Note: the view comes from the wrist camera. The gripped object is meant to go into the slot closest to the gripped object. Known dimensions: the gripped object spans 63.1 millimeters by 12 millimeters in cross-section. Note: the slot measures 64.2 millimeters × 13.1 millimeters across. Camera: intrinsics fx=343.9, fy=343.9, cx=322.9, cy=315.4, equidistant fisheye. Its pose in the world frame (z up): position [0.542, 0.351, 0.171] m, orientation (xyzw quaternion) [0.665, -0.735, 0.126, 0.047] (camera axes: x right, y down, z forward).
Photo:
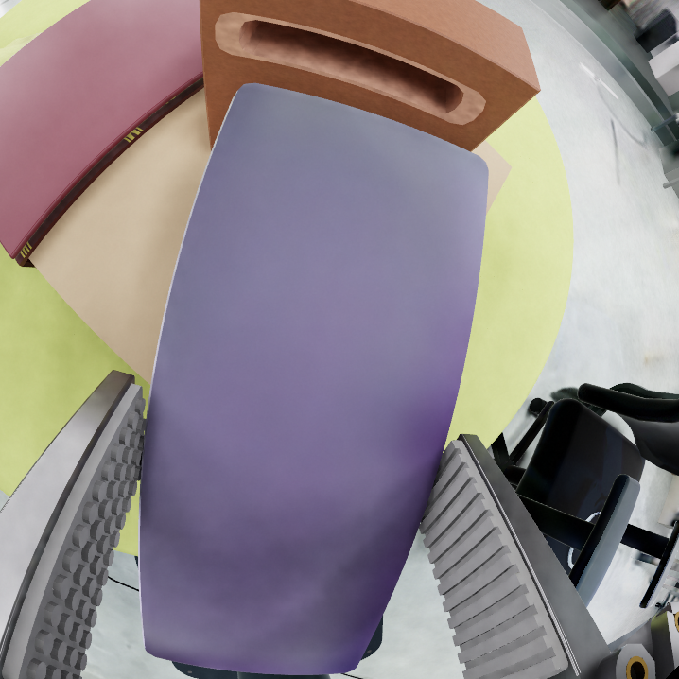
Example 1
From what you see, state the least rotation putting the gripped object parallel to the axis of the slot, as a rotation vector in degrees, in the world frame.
[2, 6, -1]
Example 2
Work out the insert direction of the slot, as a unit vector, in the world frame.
[0.95, -0.31, 0.00]
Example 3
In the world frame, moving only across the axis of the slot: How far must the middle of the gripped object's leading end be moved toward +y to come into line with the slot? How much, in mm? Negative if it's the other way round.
6.8
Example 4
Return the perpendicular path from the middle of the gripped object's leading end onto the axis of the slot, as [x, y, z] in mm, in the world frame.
[2.2, 6.8, -1.3]
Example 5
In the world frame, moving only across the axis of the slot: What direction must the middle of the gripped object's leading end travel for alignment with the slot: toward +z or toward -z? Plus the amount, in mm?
1.3 mm -z
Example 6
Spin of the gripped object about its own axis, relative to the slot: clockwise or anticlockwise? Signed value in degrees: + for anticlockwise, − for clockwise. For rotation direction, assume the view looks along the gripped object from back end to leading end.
1
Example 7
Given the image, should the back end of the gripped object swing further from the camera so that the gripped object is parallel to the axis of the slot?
no
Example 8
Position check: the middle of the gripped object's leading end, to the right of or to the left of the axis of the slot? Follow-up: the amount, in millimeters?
7.2 mm right
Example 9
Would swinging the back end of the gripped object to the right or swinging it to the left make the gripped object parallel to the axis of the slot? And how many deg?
0 degrees
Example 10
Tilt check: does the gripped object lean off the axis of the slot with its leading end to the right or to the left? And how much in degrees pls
0 degrees
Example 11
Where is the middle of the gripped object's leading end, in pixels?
[370, 120]
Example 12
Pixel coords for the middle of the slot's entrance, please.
[353, 63]
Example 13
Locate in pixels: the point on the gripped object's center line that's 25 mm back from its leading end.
[350, 214]
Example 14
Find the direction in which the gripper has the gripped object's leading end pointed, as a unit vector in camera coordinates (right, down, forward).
[0.21, -0.98, 0.06]
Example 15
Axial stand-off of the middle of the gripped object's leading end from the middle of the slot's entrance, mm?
21.4 mm
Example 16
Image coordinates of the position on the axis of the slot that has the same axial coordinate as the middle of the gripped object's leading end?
[339, 114]
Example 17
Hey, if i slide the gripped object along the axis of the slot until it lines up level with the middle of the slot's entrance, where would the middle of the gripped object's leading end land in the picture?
[379, 68]
